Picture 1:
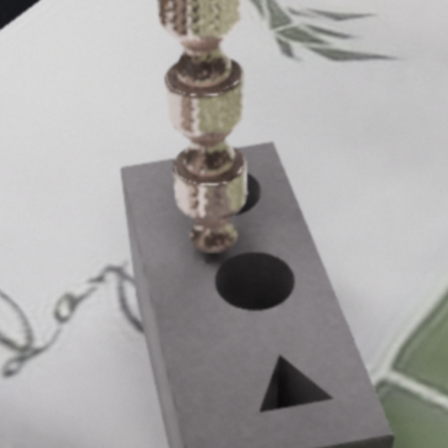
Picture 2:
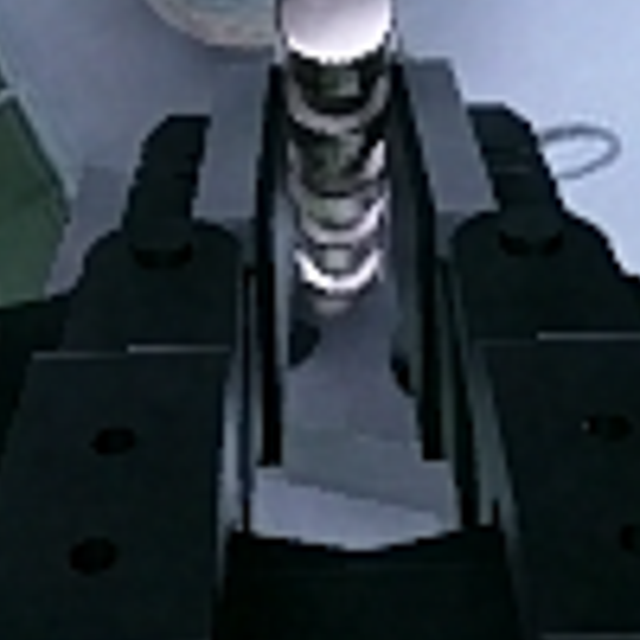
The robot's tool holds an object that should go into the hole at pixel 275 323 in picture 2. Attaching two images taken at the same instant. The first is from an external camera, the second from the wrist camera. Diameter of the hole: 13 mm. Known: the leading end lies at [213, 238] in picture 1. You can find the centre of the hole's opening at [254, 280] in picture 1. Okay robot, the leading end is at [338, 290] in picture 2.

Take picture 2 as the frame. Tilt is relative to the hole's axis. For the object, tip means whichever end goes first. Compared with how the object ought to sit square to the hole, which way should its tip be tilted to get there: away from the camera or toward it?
Toward it

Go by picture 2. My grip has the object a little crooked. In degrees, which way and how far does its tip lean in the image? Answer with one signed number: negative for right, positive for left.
4°

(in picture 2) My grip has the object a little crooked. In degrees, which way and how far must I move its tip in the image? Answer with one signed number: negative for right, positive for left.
-4°

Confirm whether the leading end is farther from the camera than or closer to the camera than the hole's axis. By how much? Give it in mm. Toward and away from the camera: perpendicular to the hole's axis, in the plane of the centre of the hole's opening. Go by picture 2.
Farther, 1 mm
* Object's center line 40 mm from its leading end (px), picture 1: [201, 20]
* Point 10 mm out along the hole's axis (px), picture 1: [255, 237]
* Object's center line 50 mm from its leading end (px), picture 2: [336, 137]
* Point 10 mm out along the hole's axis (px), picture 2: [266, 298]
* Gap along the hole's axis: 3 mm
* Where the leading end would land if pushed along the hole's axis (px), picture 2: [340, 298]
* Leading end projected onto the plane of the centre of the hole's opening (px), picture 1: [214, 251]

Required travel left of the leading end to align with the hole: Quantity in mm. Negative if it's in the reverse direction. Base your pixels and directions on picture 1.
-7

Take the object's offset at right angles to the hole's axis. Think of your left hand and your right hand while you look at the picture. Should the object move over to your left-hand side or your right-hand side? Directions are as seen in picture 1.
It should move over to the right-hand side.

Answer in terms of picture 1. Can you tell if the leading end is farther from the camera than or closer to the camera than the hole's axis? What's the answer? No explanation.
Farther
